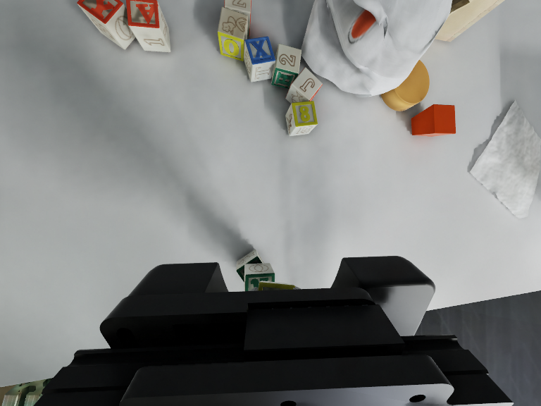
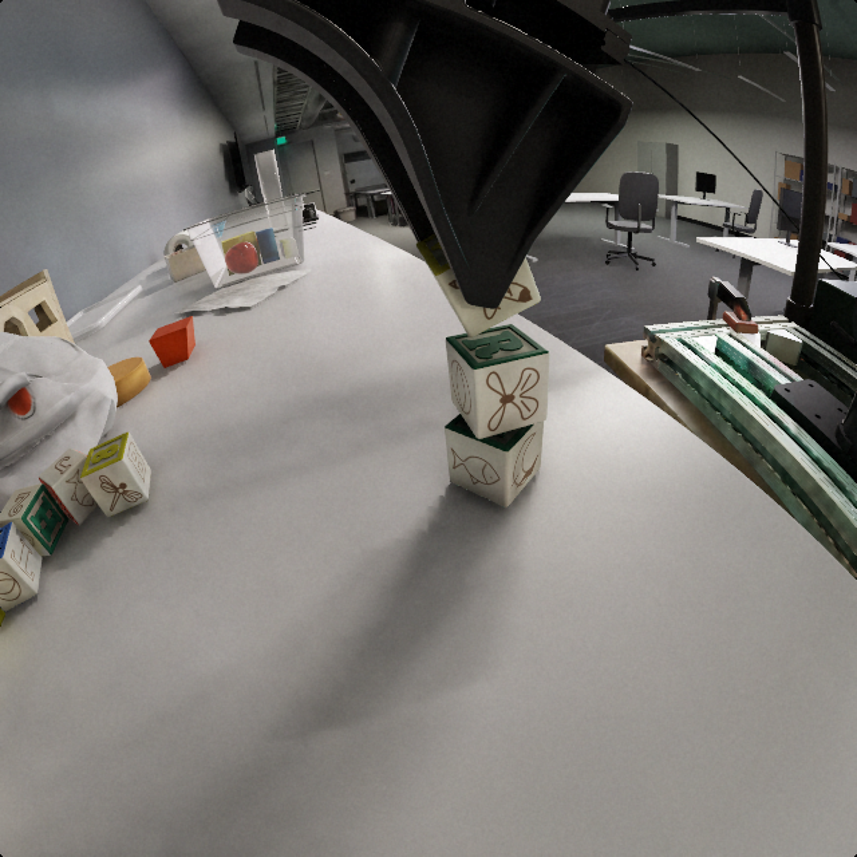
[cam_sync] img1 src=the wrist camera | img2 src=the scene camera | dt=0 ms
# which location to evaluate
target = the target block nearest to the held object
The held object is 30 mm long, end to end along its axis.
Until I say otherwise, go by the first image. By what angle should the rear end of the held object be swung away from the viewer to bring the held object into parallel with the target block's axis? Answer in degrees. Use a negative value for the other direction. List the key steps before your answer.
Leading end at [274, 299]
10 mm back along its center line: [275, 301]
If it were straight, that would be at [277, 306]
The difference has a component of 4.7 px toward the viewer
At about 1.09 px/mm, that's 4.7 / 1.09 = 4.3 mm
Its rear end leans asin(4.3 / 10) = 25° that way, so its leading end points away from the viewer
=> 25
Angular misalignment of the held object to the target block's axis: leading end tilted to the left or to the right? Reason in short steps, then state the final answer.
Leading end at [274, 299]
10 mm back along its center line: [275, 301]
If it were straight, that would be at [277, 306]
The difference has a component of 0.5 px to the left
At about 1.14 px/mm, that's 0.5 / 1.14 = 0.4 mm
Its rear end leans asin(0.4 / 10) = 2° that way, so its leading end points to the right
=> Right
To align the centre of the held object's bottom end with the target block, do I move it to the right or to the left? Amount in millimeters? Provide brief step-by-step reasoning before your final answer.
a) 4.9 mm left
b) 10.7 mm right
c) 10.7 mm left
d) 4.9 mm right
Leading end at [274, 299], target block at [260, 288]
Gap along the axis ≈ 11.8 mm
Pushed straight on, it lands at [272, 292]
Its miss has a component of 10.8 px to the right
Scale that way ≈ 1.01 px/mm
Offset = 10.8 / 1.01 = 10.7 mm
=> c
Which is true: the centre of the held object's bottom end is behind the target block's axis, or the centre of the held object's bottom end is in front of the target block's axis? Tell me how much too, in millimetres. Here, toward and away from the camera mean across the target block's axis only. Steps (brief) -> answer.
The first image: leading end at [274, 299], target block at [260, 288]
The second image: leading end at [492, 300], target block at [495, 342]
Let g be the gap along the axis, d the offset away from the first image's camera, and s the offset to the right in the first image
s ≈ 10.6 mm
In the first image it looks 12.5 mm out along the axis: 0.47 g + 0.88 d - 0.05 s = 12.5
In the second image it looks 16.4 mm out along the axis: 0.91 g + 0.27 d + 0.32 s = 16.4
Solving: g = 11.8 mm, d = 8.5 mm
=> Behind, 8.5 mm
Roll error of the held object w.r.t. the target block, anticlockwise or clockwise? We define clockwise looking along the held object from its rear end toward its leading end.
Clockwise
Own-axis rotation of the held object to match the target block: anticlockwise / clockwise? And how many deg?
Anticlockwise, 6 degrees
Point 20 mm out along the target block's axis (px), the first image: [262, 300]
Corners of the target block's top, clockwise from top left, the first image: [245, 274], [275, 273], [274, 302], [244, 305]
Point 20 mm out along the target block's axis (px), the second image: [492, 291]
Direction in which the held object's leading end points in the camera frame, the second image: [0.43, 0.53, 0.73]
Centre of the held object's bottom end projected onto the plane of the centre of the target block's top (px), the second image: [493, 328]
